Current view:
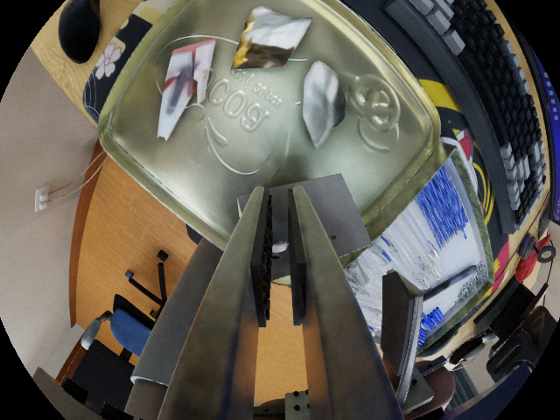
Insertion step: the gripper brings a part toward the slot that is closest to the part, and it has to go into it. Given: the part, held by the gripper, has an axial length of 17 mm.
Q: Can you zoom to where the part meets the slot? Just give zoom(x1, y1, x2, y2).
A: zoom(220, 210, 320, 310)
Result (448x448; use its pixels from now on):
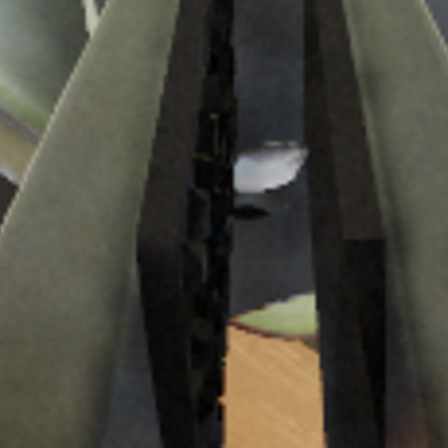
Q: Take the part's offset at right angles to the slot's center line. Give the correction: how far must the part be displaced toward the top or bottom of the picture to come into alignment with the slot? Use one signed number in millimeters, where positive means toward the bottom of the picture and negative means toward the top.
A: +2 mm
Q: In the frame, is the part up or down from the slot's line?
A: It's up from the line in the frame.
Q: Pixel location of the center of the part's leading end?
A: (256, 183)
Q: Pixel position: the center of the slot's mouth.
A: (252, 205)
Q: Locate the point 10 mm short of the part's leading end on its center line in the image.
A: (267, 165)
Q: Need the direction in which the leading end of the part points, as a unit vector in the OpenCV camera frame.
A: [-0.12, 0.37, 0.92]
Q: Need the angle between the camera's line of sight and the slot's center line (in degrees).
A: 11
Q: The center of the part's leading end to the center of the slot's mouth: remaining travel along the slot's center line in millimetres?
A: Can't tell exactly when looking along the axis: about 0 to 6 mm. A side view would help.
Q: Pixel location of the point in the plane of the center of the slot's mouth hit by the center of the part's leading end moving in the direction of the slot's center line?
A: (252, 189)
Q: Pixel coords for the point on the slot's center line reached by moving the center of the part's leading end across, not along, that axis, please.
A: (256, 200)
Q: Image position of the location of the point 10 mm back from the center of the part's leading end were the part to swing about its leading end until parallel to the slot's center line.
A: (269, 165)
